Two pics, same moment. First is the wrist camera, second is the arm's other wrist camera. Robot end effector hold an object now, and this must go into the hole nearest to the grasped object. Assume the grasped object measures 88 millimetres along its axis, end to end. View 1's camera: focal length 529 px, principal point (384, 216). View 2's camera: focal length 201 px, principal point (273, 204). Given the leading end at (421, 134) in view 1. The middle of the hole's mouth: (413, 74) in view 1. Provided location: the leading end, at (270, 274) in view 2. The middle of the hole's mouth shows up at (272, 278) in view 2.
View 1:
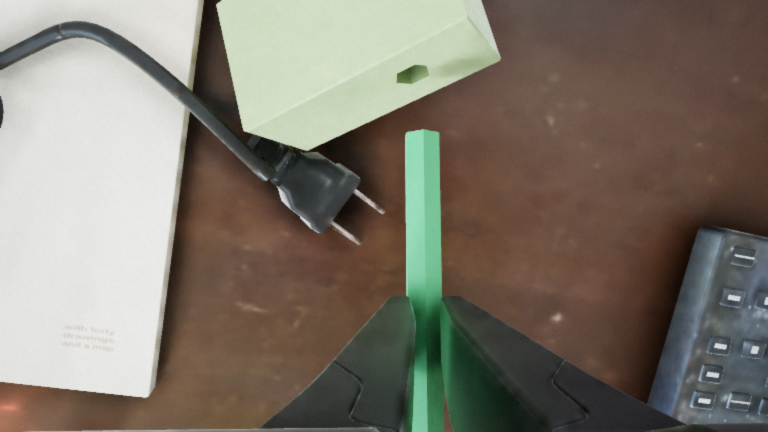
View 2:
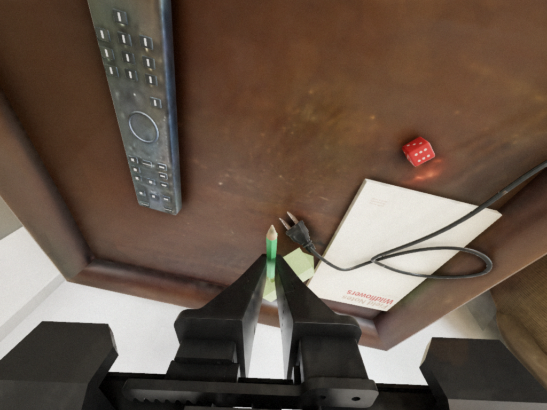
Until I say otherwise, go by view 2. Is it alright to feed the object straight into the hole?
No. Tilt the object's back end 14° left and 5° down in the image, pivoting on its leading end. Shift the object 1.9 mm left. Then slide it straight in.
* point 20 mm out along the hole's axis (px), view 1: (438, 159)
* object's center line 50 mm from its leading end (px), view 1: (424, 377)
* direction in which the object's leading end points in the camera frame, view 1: [0.00, -0.99, 0.13]
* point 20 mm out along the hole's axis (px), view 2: (267, 273)
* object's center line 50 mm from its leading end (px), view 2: (271, 252)
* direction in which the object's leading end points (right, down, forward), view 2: [-0.02, 0.60, 0.80]
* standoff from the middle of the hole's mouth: 13.7 mm
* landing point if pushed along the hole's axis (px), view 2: (274, 277)
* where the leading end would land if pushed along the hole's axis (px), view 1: (405, 77)

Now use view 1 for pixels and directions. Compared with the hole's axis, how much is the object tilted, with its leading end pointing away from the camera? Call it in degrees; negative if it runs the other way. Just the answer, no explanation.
-2

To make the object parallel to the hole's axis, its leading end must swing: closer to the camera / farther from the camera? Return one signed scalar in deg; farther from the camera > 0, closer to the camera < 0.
2
